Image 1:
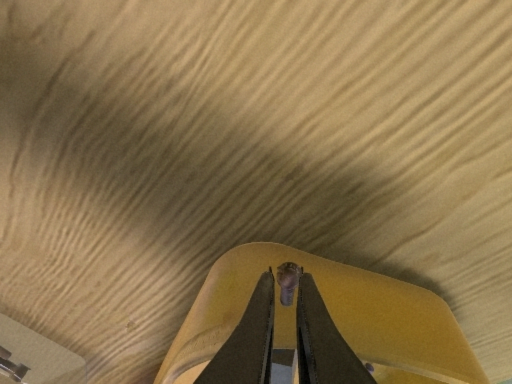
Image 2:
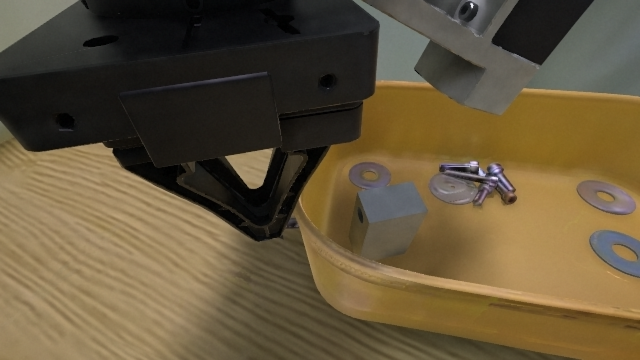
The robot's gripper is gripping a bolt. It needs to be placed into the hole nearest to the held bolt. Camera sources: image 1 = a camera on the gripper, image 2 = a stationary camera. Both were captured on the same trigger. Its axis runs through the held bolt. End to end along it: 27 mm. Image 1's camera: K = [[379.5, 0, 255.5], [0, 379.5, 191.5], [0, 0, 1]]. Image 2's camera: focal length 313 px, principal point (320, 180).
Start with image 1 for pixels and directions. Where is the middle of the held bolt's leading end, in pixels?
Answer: (286, 302)

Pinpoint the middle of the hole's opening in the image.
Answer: (277, 344)

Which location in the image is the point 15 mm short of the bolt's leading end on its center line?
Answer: (286, 285)

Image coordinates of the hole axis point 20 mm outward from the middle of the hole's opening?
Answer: (276, 319)

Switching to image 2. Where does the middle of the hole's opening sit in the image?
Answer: (360, 215)

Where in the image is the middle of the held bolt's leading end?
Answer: (300, 222)

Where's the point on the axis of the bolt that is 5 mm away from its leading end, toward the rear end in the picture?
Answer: (291, 223)

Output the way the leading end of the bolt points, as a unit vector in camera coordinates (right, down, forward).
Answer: [0.95, -0.01, 0.30]

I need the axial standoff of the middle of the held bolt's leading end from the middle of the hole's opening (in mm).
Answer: 30.0

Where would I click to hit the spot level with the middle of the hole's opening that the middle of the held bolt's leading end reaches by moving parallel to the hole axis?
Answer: (357, 211)

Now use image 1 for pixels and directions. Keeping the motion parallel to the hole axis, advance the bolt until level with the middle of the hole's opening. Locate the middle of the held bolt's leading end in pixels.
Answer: (285, 341)

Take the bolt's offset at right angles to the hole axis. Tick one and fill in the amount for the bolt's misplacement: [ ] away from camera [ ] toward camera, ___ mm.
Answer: Away from camera, 1.7 mm

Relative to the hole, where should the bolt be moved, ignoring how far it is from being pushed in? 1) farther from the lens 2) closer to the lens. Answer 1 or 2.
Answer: 2

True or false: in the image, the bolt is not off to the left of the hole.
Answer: True

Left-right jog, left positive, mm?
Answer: 4.0 mm

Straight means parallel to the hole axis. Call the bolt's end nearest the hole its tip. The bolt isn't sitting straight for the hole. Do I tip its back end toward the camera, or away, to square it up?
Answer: Away

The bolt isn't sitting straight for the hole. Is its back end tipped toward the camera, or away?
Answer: Toward
